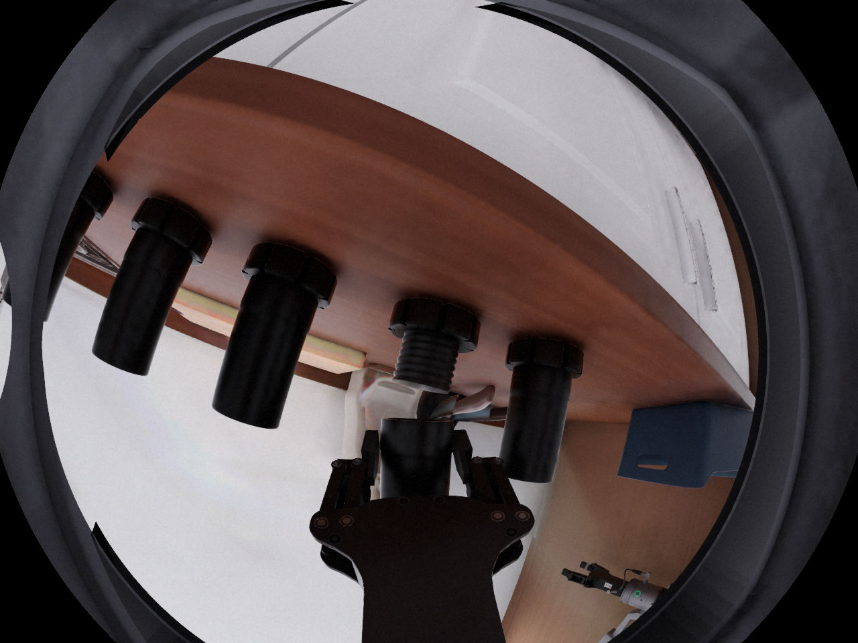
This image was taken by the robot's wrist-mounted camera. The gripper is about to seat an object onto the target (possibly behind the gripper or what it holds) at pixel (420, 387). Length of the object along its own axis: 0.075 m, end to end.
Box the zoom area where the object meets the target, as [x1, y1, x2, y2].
[330, 320, 510, 500]
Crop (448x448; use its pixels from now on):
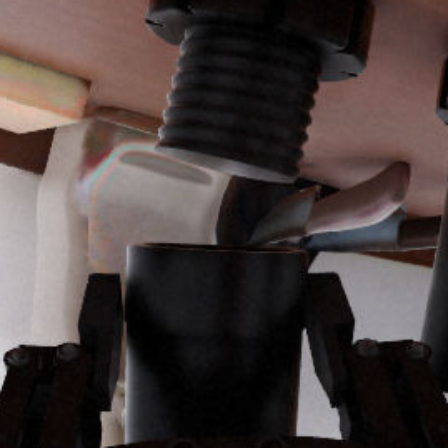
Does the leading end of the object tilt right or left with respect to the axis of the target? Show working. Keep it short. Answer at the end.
Leading end at (218, 247)
30 mm back along its center line: (213, 369)
If it were straight, that would be at (189, 366)
The difference has a component of 23.7 px right
At about 4.21 px/mm, that's 23.7 / 4.21 = 5.6 mm
Its back end leans asin(5.6 / 30) = 11° that way, so its leading end points left
Final answer: left
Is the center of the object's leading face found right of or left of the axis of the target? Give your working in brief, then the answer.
Leading end at (218, 247), target at (224, 166)
Gap along the axis ≈ 19.3 mm
Pushed straight on, it lands at (236, 170)
Its miss has a component of 12.4 px right
Scale that way ≈ 4.16 px/mm
Offset = 12.4 / 4.16 = 3.0 mm
Final answer: right
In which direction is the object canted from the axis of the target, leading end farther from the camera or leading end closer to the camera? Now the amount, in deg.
closer, 1 degree
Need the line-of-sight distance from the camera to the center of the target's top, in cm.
18.5 cm
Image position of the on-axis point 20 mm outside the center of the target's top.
(205, 247)
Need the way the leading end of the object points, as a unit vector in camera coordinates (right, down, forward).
[0.04, -0.96, 0.28]
